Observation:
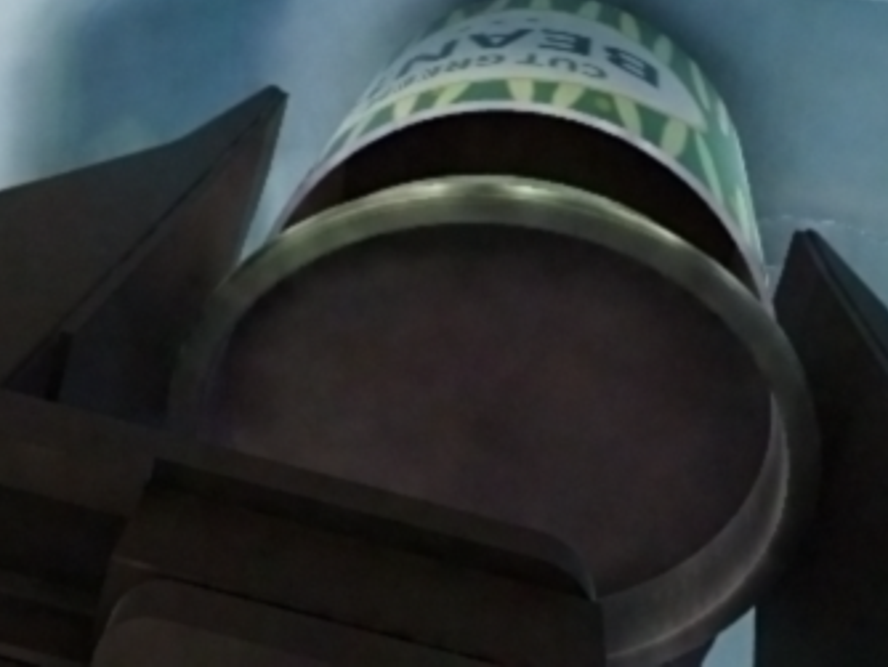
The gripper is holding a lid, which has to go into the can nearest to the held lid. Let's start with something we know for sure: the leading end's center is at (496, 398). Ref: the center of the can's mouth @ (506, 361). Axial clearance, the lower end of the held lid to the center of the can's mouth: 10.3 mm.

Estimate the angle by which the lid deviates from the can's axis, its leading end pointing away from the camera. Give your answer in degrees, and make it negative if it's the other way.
-14
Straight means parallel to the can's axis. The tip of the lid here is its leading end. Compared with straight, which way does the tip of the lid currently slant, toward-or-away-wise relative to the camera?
Toward the camera
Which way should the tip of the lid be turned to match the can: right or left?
Right
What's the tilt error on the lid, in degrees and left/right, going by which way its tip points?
4° left
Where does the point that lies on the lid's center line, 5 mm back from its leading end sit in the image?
(492, 434)
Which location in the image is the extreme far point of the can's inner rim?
(457, 592)
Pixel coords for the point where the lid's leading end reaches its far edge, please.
(452, 585)
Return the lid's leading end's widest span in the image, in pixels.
541 px
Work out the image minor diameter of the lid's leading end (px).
414 px
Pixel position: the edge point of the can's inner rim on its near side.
(558, 114)
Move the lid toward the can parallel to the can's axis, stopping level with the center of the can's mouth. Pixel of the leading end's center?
(506, 352)
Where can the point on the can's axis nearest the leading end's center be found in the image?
(496, 407)
